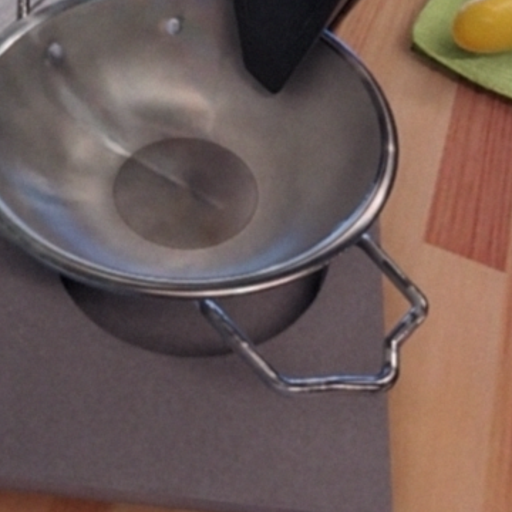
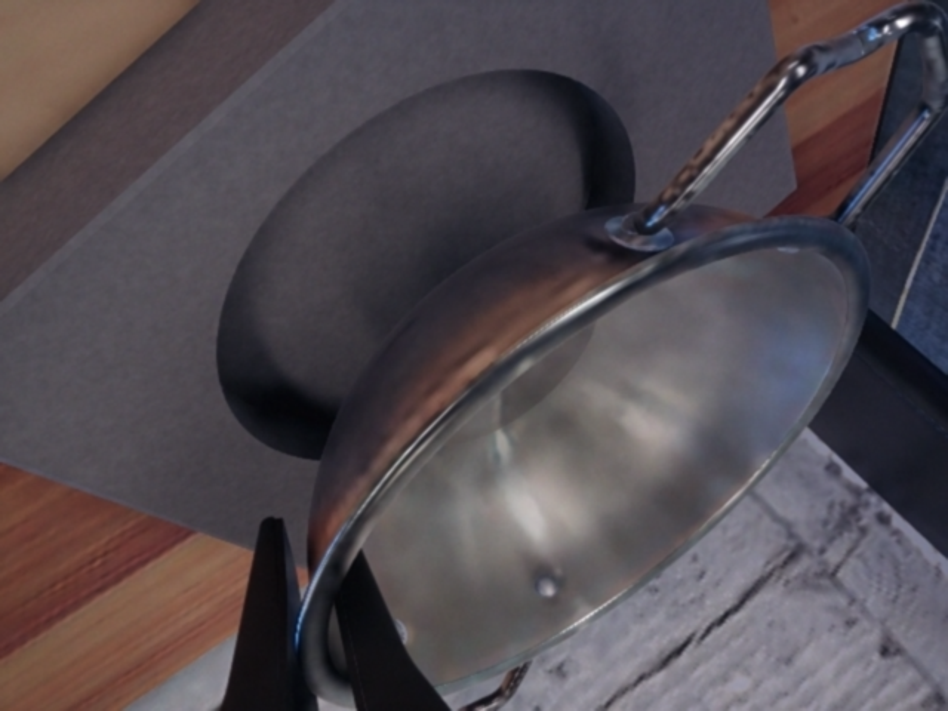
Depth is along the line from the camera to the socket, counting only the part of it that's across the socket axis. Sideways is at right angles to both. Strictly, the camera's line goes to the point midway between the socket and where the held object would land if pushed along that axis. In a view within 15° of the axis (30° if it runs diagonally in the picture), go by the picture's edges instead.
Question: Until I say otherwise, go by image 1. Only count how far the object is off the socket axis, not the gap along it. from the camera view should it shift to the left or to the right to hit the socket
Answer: to the right

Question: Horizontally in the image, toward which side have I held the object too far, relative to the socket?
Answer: The left.

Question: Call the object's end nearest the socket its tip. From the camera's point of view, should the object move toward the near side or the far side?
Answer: Toward the near side.

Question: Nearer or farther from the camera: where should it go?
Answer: nearer

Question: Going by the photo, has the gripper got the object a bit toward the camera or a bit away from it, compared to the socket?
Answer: A bit away from the camera, 1 mm.
